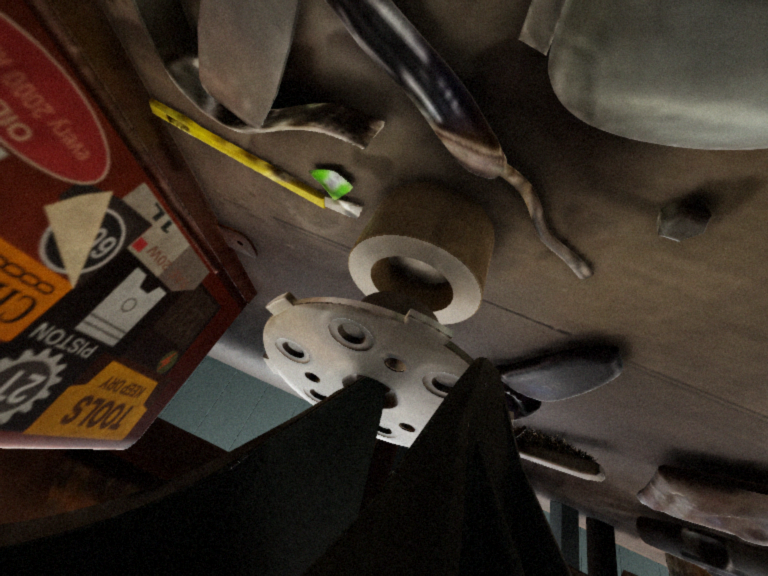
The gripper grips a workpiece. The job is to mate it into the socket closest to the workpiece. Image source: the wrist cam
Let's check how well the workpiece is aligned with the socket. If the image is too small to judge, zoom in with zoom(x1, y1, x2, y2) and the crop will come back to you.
zoom(280, 210, 500, 430)
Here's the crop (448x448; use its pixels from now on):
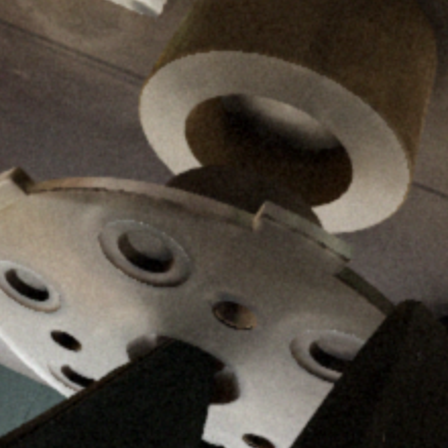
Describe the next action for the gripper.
Swing the workpiece's rear end 13 deg away from the camera, pivoting on its leading end. Shift the workpiece 1.0 mm left and 0.9 mm away from the camera. Then slide it straight in.
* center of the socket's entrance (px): (264, 156)
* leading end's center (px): (238, 230)
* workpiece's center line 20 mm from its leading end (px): (215, 289)
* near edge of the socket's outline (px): (286, 103)
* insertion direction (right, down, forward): [0.36, -0.77, 0.53]
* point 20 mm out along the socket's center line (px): (242, 211)
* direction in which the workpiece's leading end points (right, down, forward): [0.33, -0.63, 0.70]
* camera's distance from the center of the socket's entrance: 16.4 cm
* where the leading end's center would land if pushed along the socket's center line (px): (268, 156)
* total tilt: 13 deg
